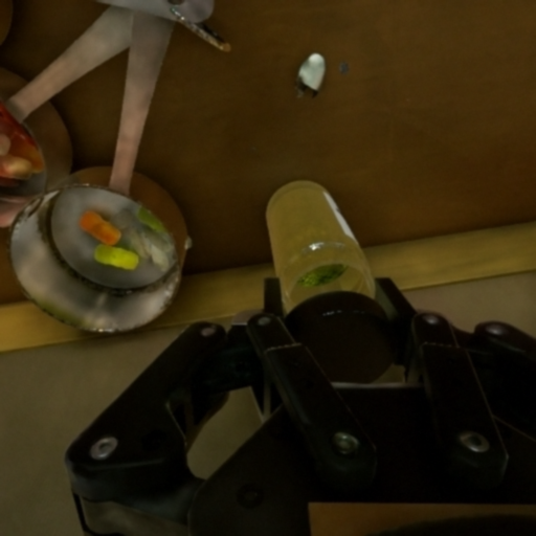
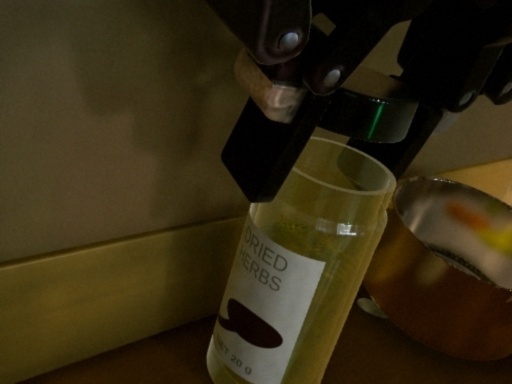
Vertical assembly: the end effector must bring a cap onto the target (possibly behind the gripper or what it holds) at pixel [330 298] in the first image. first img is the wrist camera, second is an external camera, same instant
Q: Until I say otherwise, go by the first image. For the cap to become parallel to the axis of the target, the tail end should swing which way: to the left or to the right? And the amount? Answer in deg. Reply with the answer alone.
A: 1.9° right
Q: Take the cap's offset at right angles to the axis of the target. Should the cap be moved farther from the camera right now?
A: No
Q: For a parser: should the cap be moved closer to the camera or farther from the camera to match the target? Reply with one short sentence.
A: It should be moved closer to the camera.
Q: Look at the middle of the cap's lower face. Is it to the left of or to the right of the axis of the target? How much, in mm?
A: 3.3 mm left
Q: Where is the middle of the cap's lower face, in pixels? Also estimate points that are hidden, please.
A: (333, 334)
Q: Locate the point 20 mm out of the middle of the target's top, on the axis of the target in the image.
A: (341, 331)
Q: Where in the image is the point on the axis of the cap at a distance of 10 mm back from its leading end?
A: (338, 352)
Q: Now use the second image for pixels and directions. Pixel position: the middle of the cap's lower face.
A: (335, 111)
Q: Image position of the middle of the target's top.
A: (335, 163)
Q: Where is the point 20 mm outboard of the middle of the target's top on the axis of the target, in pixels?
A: (356, 101)
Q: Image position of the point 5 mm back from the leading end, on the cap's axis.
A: (340, 96)
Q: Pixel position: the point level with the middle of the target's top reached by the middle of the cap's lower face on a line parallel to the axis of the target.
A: (321, 151)
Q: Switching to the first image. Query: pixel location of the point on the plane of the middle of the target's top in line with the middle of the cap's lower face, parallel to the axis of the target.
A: (326, 312)
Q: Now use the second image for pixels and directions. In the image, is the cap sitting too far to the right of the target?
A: No
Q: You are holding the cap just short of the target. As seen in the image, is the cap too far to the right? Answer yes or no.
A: No
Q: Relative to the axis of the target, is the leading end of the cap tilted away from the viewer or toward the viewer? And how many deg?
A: 1.7° toward
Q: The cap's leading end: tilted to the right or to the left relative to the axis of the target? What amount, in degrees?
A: 0.9° left
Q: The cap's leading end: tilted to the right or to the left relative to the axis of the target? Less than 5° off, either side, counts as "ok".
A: ok
